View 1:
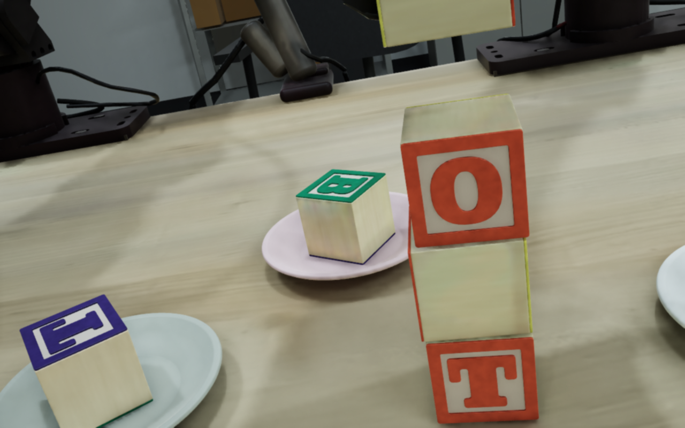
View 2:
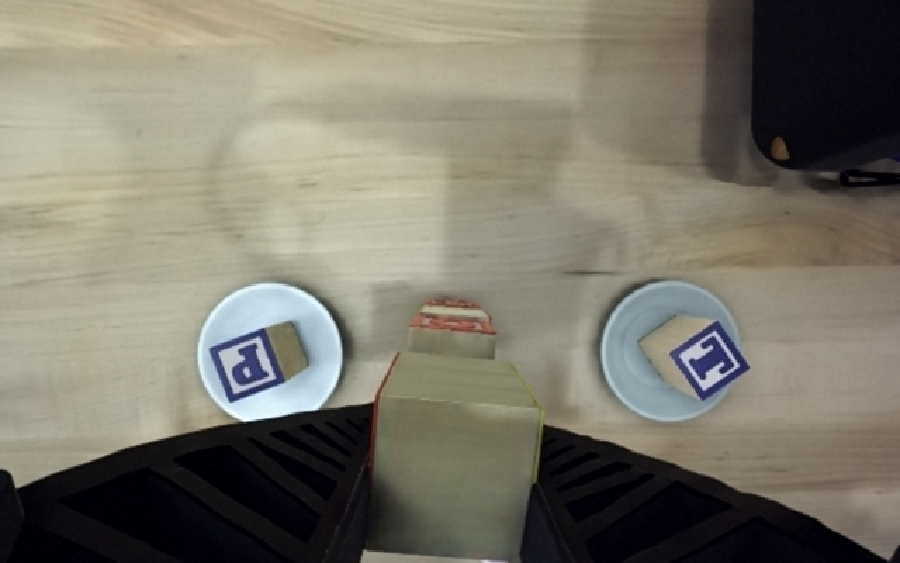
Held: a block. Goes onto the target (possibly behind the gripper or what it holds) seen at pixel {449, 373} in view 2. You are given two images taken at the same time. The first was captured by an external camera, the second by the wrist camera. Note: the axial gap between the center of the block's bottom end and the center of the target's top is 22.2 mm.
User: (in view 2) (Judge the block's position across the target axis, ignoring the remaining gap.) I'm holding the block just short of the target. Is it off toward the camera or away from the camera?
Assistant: It's off away from the camera.
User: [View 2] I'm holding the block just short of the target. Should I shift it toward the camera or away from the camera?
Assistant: I should shift it toward the camera.
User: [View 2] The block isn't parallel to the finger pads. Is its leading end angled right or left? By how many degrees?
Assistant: 0°
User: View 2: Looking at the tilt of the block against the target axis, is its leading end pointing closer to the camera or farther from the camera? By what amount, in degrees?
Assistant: 3° closer
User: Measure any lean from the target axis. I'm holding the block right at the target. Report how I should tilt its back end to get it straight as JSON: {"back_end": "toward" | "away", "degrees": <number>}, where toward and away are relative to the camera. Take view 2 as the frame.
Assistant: {"back_end": "toward", "degrees": 3}
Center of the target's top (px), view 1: (458, 117)
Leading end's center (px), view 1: (447, 28)
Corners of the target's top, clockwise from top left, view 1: (404, 107), (510, 92), (523, 129), (399, 145)
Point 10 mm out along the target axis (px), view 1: (454, 79)
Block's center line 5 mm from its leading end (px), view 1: (445, 7)
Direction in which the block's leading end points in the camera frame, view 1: [0.18, 0.91, 0.38]
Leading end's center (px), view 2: (449, 409)
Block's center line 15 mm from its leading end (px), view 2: (450, 440)
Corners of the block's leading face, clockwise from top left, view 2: (397, 350), (512, 361), (500, 467), (388, 457)
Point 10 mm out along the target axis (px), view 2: (449, 383)
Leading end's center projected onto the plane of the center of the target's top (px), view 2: (448, 383)
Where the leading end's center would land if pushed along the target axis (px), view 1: (457, 113)
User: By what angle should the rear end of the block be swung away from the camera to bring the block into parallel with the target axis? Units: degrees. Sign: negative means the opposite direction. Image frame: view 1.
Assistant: -3
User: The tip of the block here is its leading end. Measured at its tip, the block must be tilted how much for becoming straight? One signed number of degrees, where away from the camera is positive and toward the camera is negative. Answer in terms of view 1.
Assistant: +3°
